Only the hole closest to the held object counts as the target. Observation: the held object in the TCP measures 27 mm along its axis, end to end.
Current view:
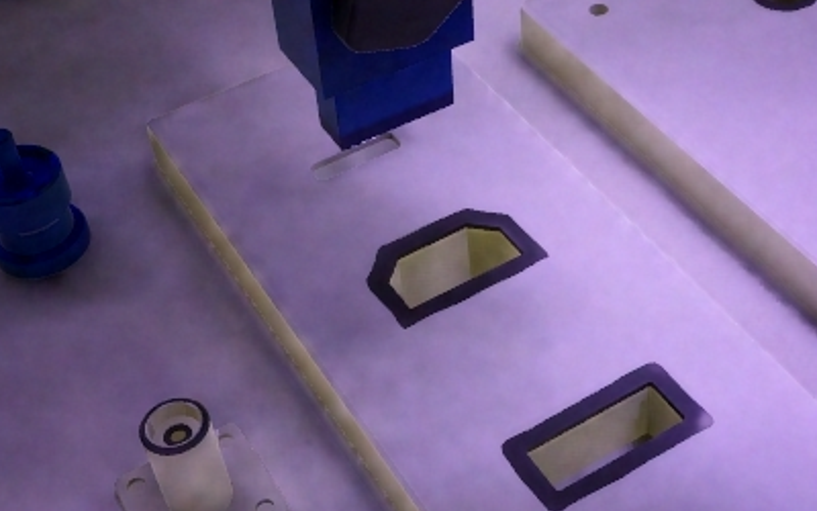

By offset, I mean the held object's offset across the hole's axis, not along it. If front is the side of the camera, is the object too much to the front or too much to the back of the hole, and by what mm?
Too much to the back, 3 mm.
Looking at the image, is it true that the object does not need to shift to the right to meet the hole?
No
